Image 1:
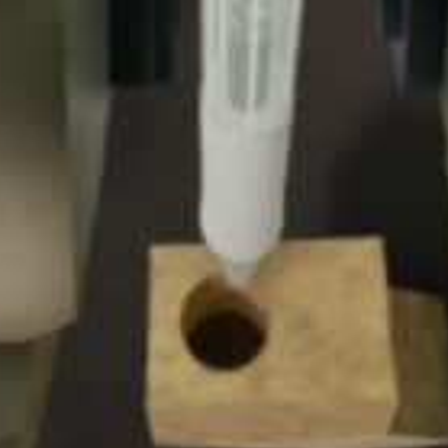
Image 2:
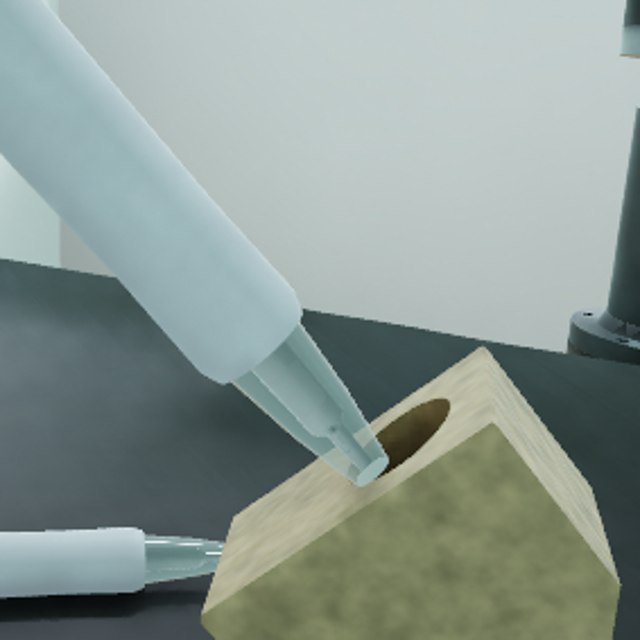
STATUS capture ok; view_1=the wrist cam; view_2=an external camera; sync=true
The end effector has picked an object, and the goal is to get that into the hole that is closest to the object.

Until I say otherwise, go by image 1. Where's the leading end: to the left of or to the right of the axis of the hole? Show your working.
Leading end at x=239, y=272, hole at x=225, y=320
Gap along the axis ≈ 1.0 mm
Pushed straight in, it lands at x=239, y=274
Its miss has a component of 14.7 px right
Scale that way ≈ 6.52 px/mm
Offset = 14.7 / 6.52 = 2.3 mm
Answer: Right
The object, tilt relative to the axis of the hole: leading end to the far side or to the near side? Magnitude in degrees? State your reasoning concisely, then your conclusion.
Leading end at x=239, y=272
50 mm back along its center line: x=246, y=112
If it were straight, that would be at x=239, y=132
The difference has a component of 19.8 px to the far side
At about 7.72 px/mm, that's 19.8 / 7.72 = 2.6 mm
Its tail end leans asin(2.6 / 50) = 3° that way, so its leading end points to the near side
Answer: Near side, 3 deg
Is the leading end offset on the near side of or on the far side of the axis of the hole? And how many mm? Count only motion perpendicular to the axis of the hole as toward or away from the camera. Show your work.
Image 1: leading end at x=239, y=272, hole at x=225, y=320
Image 2: leading end at x=372, y=471, hole at x=397, y=440
Let g be the gap along the axis, d the offset away from image 1's camera, and s the offset to the right in image 1
s ≈ 2.2 mm
In image 1 it looks 6.4 mm out along the axis: 0.28 g + 0.96 d - 0.02 s = 6.4
In image 2 it looks -0.8 mm out along the axis: 0.95 g - 0.29 d + 0.08 s = -0.8
Solving: g = 0.9 mm, d = 6.4 mm
Answer: Far side, 6.4 mm
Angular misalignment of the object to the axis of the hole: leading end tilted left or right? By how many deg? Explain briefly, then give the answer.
Leading end at x=239, y=272
50 mm back along its center line: x=246, y=112
If it were straight, that would be at x=239, y=132
The difference has a component of 7.8 px right
At about 7.99 px/mm, that's 7.8 / 7.99 = 1.0 mm
Its tail end leans asin(1.0 / 50) = 1° that way, so its leading end points left
Answer: Left, 1 deg
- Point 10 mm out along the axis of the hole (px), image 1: x=224, y=298
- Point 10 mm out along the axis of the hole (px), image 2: x=339, y=368
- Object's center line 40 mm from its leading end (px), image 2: x=88, y=153
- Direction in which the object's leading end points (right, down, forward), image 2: [0.62, 0.70, 0.35]
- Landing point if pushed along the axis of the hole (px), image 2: x=377, y=478
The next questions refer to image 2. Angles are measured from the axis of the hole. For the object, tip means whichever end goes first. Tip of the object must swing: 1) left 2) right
1
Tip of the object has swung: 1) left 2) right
2
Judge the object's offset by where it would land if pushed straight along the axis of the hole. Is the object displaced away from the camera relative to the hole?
No
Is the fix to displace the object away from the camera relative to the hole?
Yes
